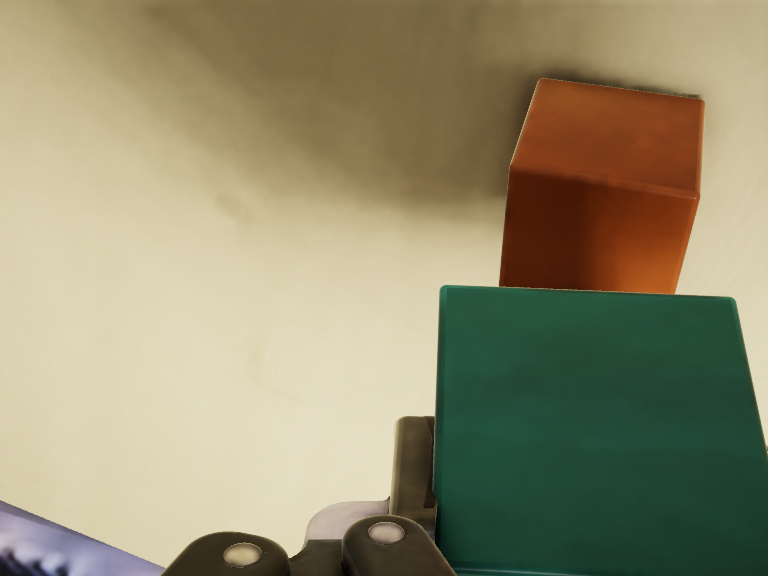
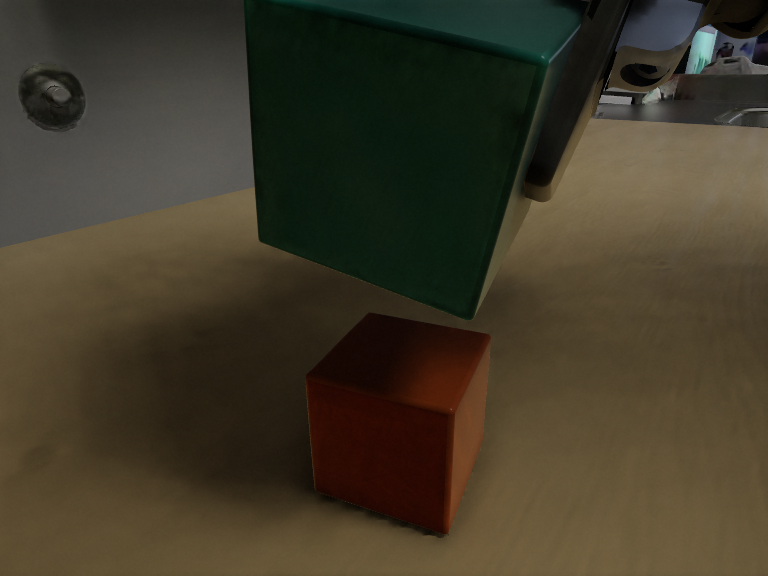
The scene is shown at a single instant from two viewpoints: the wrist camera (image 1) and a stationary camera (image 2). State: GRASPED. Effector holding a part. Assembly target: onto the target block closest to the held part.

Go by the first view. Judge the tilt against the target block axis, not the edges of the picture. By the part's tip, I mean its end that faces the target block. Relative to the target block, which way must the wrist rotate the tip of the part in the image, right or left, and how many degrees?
Right, 12 degrees

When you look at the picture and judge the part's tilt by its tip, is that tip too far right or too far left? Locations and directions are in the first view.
The tip is too far left.

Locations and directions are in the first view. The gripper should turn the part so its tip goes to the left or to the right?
So the tip goes to the right.

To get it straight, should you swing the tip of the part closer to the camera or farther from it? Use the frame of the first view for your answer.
farther
